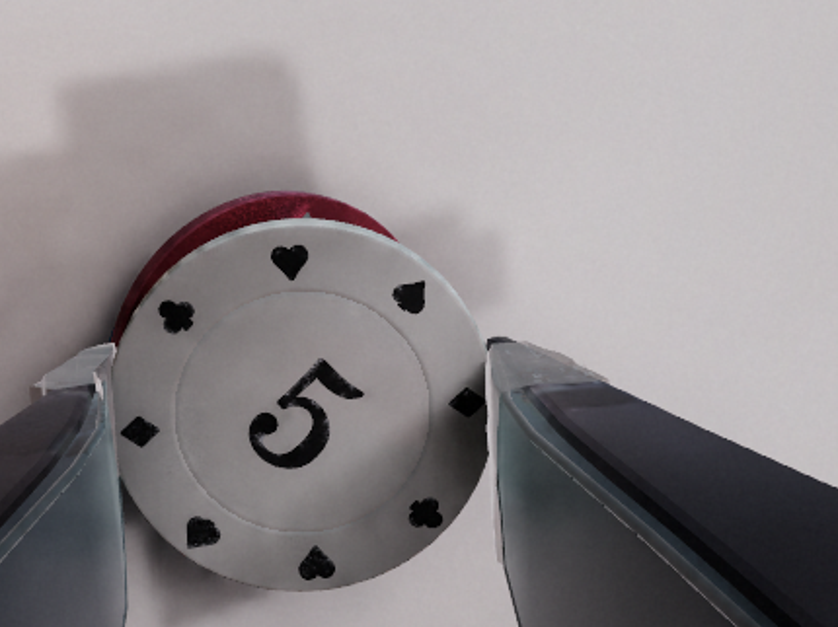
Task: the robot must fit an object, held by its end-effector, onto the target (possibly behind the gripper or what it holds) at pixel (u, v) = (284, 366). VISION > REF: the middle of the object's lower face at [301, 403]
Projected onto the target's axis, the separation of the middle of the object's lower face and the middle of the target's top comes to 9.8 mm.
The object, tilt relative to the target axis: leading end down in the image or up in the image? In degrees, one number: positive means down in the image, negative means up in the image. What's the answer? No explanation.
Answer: -1

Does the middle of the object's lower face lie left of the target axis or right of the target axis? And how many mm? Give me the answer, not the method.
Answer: Left, 2 mm

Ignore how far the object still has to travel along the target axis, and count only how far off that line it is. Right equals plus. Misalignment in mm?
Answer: -2 mm

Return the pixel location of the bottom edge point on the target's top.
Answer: [285, 530]

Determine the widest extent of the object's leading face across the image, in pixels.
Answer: 380 px

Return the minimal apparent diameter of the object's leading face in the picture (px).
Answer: 358 px

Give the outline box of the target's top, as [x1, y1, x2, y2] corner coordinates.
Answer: [112, 192, 434, 532]

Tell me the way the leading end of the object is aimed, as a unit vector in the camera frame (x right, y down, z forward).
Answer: [-0.02, -0.18, 0.98]

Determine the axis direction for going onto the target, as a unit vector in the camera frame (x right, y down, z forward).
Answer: [-0.42, -0.15, 0.89]

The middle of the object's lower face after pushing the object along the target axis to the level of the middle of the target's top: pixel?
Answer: [265, 375]

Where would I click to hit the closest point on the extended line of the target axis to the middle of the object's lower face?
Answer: [322, 393]

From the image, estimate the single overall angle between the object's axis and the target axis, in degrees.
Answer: 24 degrees
